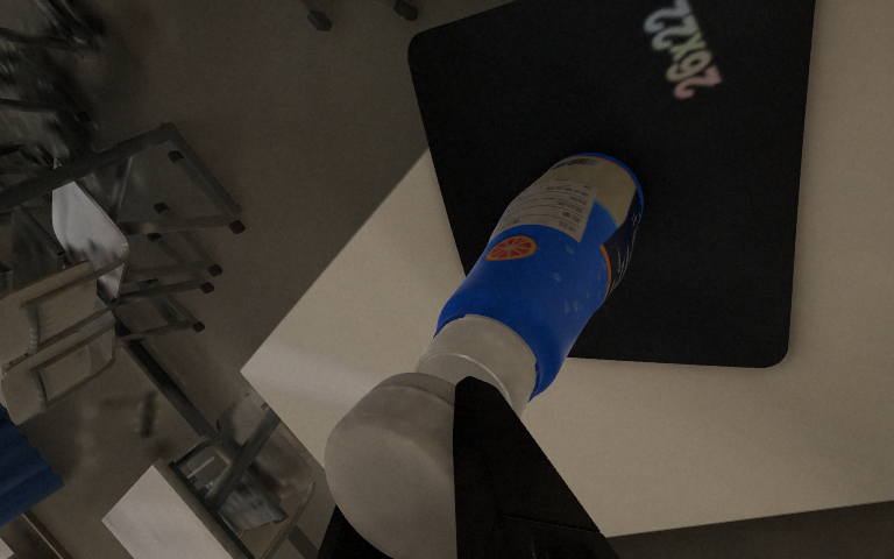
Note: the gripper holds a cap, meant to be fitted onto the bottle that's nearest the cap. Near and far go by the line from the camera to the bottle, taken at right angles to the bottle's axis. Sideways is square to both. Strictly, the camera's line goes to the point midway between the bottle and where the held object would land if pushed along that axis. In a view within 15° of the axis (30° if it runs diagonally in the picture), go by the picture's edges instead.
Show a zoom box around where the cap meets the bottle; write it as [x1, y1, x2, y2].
[320, 279, 600, 559]
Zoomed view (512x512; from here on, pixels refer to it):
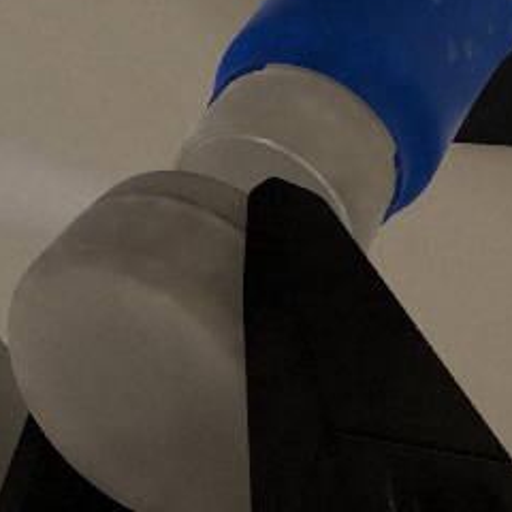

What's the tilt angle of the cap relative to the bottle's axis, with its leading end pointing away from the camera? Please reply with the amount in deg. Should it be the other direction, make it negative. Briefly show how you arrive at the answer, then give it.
Leading end at [205, 295]
20 mm back along its center line: [130, 397]
If it were straight, that would be at [127, 414]
The difference has a component of 12.8 px nearer to the camera
At about 4.06 px/mm, that's 12.8 / 4.06 = 3.2 mm
Its back end leans asin(3.2 / 20) = 9° that way, so its leading end points further from the camera
Answer: 9

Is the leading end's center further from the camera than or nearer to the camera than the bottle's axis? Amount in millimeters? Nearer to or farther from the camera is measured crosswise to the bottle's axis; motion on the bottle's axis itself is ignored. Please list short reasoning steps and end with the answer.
Leading end at [205, 295], bottle at [259, 214]
Gap along the axis ≈ 15.7 mm
Pushed straight on, it lands at [252, 223]
Its miss has a component of 11.1 px further from the camera
Scale that way ≈ 4.21 px/mm
Offset = 11.1 / 4.21 = 2.6 mm
Answer: 2.6 mm further
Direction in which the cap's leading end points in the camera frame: [0.42, -0.28, 0.86]
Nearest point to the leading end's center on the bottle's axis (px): [212, 286]
